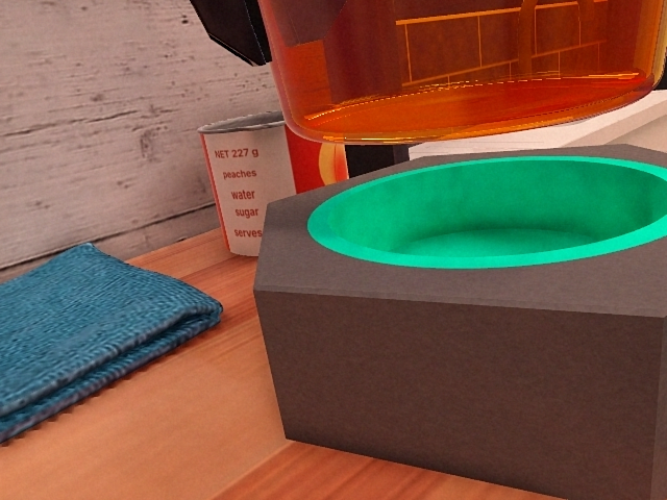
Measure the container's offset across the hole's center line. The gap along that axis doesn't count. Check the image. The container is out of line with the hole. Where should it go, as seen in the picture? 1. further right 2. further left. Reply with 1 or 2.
1
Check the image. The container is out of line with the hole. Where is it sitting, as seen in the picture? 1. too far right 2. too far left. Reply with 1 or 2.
2
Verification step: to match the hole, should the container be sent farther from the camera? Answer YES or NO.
YES
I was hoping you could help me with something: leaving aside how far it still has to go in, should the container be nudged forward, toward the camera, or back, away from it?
back
